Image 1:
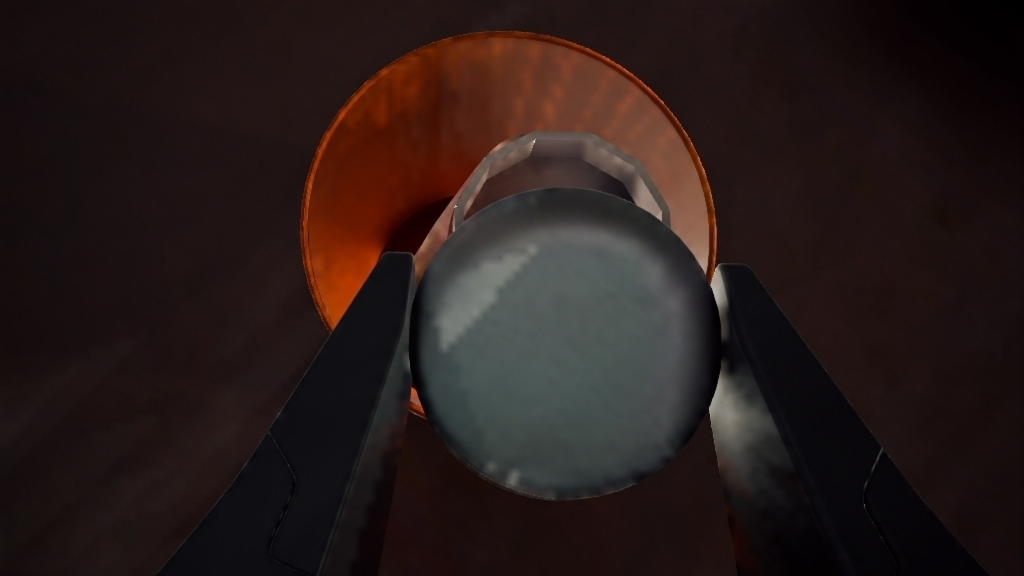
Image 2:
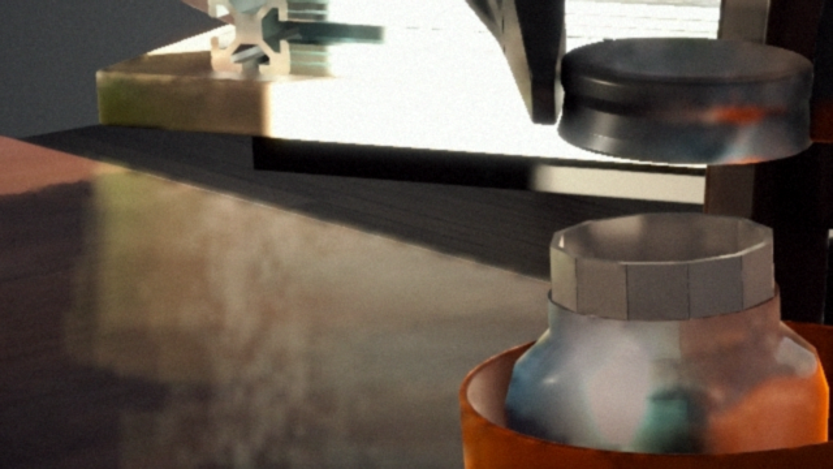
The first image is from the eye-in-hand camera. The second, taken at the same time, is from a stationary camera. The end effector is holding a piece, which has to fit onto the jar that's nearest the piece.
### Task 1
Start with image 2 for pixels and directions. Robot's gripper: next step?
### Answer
Tilt the piece's tail end 4° to the left, pivoting on its bottom. Shift the piece 4.1 mm to the left and 19.7 mm nearer to the camera. Then slide it straight on.
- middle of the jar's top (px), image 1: [564, 236]
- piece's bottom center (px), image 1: [558, 350]
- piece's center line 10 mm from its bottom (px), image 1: [564, 339]
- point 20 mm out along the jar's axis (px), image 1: [586, 202]
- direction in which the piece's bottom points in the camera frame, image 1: [-0.04, 0.20, 0.98]
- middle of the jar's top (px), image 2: [662, 237]
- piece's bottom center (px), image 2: [684, 136]
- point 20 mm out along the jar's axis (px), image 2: [658, 113]
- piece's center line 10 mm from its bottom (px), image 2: [686, 76]
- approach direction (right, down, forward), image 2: [0.05, 0.97, 0.23]
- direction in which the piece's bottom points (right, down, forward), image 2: [-0.01, 0.97, 0.26]
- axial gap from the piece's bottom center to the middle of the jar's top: 12.3 mm
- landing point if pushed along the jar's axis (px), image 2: [686, 209]
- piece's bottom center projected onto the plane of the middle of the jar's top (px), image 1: [546, 359]
